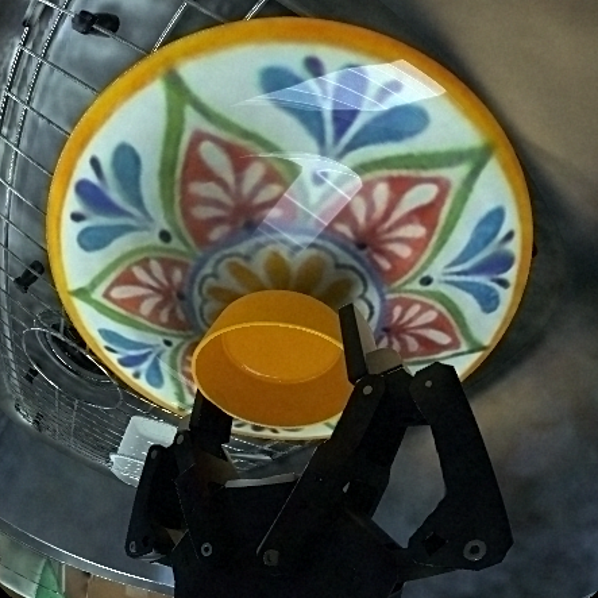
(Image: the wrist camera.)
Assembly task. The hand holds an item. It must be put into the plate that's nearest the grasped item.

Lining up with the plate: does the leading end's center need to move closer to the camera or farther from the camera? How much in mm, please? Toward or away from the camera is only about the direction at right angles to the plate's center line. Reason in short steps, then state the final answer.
Leading end at (281, 341), plate at (281, 336)
Gap along the axis ≈ 3.6 mm
Pushed straight in, it lands at (281, 336)
Its miss has a component of 0.4 px closer to the camera
Scale that way ≈ 1.35 px/mm
Offset = 0.4 / 1.35 = 0.3 mm
So: 0.3 mm farther
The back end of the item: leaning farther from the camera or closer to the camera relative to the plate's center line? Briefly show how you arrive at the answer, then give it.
If it were straight, the item would be seen about 48° from end-on
It's seen about 45° from end-on
Its back end leans 48 - 45 = 3° closer to the camera, so its leading end points farther from the camera
So: closer
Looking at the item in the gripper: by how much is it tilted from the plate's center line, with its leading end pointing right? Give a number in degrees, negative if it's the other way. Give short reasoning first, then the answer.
Leading end at (281, 341)
20 mm back along its center line: (277, 372)
If it were straight, that would be at (279, 373)
The difference has a component of 1.8 px left
At about 2.23 px/mm, that's 1.8 / 2.23 = 0.8 mm
Its back end leans asin(0.8 / 20) = 2° that way, so its leading end points right
So: +2
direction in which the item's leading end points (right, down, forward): [0.04, -0.49, 0.87]
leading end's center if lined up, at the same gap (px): (281, 341)
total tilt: 4 degrees
